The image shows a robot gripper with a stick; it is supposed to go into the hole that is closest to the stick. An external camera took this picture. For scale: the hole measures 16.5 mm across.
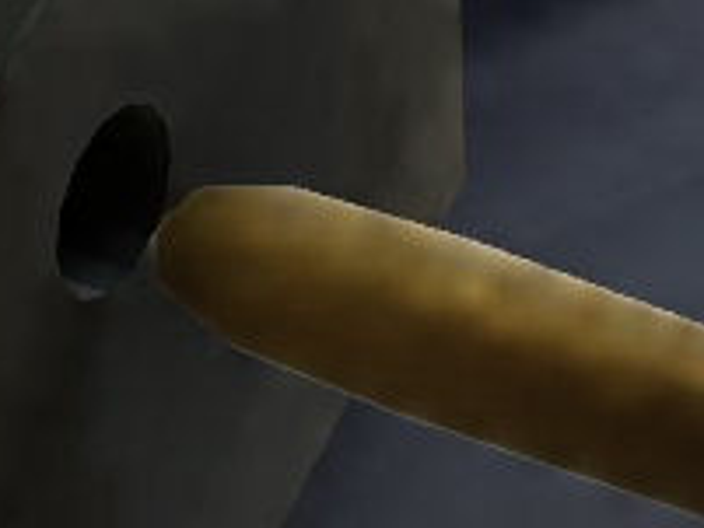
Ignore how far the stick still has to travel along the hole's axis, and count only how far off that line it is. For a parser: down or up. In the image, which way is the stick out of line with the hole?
down
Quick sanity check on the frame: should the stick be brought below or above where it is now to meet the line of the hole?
Above
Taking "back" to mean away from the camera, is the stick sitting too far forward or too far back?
too far back
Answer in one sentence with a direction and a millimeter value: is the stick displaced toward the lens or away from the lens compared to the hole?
It is displaced 2.5 mm away from the lens.
